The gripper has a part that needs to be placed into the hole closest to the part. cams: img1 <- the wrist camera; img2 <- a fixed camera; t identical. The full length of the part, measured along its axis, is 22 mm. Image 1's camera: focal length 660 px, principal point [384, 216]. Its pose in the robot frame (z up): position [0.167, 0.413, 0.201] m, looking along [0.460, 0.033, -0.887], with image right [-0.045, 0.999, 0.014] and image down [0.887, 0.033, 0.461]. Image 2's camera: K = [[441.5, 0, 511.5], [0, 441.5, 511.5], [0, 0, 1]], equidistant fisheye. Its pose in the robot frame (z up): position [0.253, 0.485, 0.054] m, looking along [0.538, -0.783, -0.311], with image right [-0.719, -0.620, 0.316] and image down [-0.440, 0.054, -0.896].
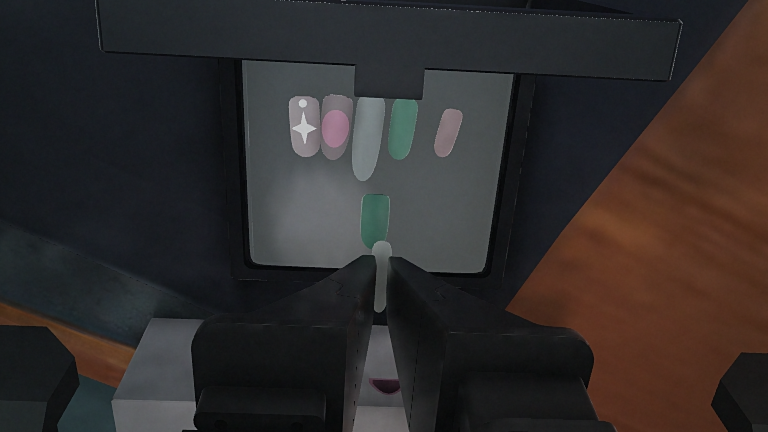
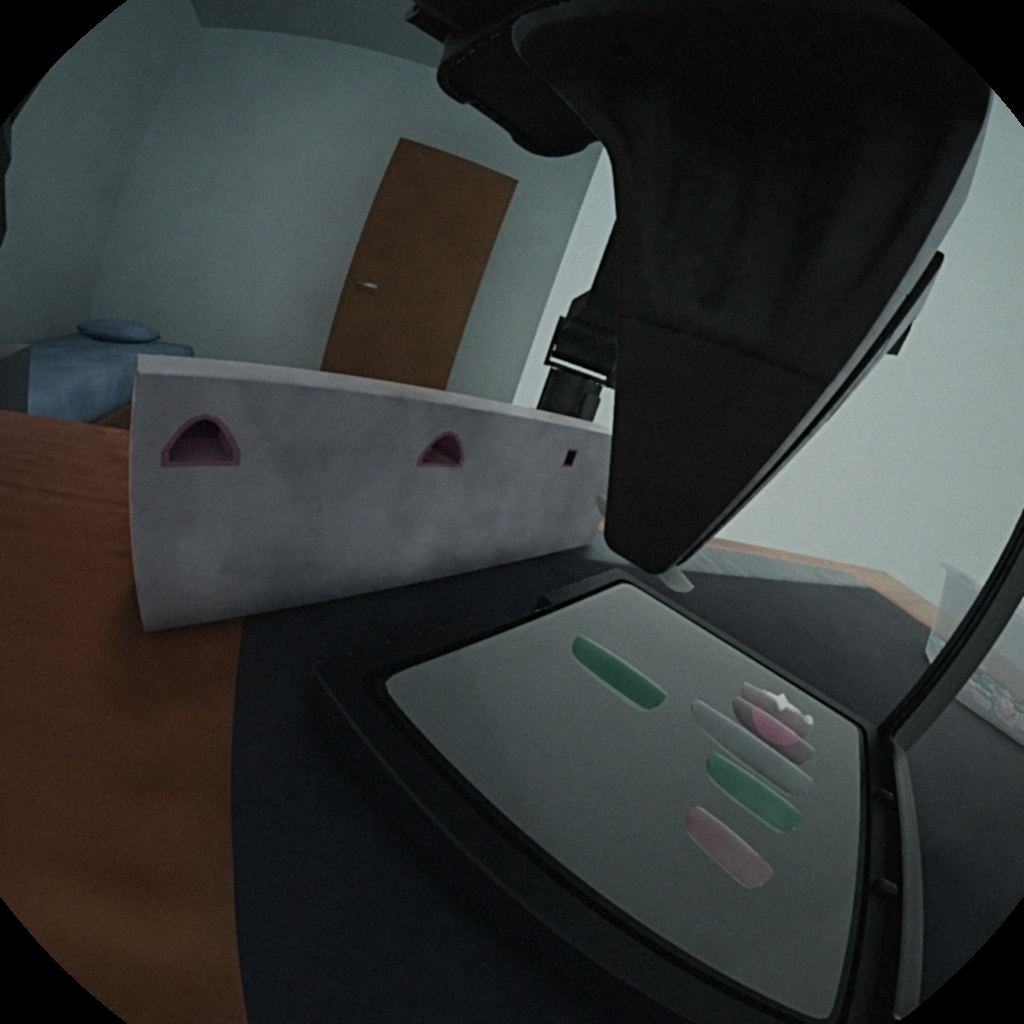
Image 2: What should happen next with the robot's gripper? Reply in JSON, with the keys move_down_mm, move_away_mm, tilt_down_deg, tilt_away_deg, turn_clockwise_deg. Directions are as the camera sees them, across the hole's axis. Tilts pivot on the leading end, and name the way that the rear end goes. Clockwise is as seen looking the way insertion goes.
{"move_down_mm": 5.7, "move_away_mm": -3.5, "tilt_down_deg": -15, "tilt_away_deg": -4, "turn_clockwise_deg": 0}
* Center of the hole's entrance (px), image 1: [388, 386]
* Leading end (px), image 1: [378, 311]
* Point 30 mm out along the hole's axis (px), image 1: [394, 312]
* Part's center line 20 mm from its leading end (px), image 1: [382, 247]
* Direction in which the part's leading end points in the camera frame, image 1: [-0.05, 0.98, 0.20]
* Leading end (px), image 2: [597, 496]
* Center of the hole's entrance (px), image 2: [445, 449]
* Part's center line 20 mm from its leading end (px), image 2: [682, 581]
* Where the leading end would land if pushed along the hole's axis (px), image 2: [468, 430]
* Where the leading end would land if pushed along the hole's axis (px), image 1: [373, 396]

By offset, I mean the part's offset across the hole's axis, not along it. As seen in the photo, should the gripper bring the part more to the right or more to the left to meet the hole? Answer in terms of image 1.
It should bring it more to the right.
